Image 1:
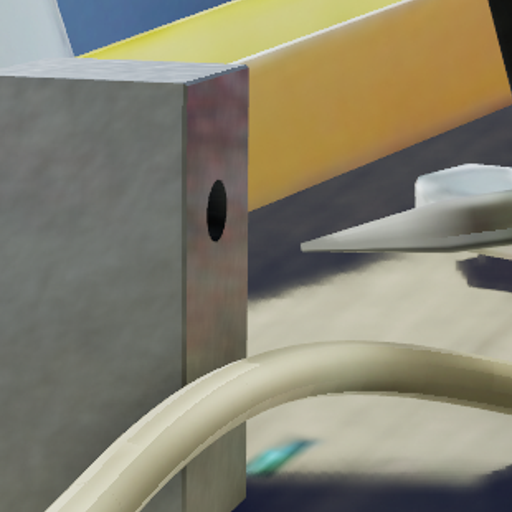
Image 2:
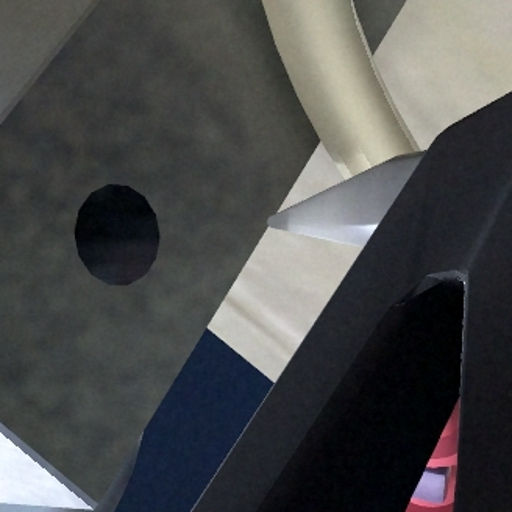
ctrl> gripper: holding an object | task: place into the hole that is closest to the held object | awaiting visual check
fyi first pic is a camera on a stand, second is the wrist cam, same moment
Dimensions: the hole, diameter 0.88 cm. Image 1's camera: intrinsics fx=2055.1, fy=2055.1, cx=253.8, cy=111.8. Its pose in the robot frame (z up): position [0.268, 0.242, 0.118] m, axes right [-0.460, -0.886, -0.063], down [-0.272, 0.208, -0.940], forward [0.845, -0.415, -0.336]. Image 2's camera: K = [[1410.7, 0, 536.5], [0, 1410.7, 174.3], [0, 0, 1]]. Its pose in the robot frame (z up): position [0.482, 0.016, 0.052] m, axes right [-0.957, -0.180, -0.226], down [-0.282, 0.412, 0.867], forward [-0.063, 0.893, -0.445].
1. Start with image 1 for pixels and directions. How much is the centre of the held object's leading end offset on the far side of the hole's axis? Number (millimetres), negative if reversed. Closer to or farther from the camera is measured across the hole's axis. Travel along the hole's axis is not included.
-3.2

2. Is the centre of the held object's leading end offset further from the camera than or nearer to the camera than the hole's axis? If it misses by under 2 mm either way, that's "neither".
Nearer

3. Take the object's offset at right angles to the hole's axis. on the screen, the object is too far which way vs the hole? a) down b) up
a

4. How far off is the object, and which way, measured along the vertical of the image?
4.2 mm toward the bottom

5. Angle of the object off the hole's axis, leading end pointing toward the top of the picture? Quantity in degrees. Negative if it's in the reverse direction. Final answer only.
-12

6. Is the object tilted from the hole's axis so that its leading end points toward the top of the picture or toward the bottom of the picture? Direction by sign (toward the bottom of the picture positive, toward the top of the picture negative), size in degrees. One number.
12

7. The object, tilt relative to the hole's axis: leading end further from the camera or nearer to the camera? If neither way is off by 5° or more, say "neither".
Nearer

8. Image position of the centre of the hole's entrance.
(217, 210)

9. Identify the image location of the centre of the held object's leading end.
(301, 247)

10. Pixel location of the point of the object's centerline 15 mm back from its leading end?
(411, 231)

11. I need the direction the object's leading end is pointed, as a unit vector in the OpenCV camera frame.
[-0.98, 0.15, 0.14]

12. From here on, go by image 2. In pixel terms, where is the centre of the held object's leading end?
(272, 221)

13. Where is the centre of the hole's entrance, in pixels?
(118, 234)

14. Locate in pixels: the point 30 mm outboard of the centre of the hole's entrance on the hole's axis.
(377, 206)

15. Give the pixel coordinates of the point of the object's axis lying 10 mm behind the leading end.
(335, 214)

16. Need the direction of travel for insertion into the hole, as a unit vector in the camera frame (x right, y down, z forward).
[-0.80, 0.09, 0.59]

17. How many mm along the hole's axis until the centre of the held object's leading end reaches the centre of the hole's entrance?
13.3 mm

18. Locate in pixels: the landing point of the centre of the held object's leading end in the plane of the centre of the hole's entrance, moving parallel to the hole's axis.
(168, 233)

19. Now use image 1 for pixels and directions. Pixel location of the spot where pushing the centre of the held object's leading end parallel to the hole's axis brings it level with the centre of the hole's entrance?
(207, 241)
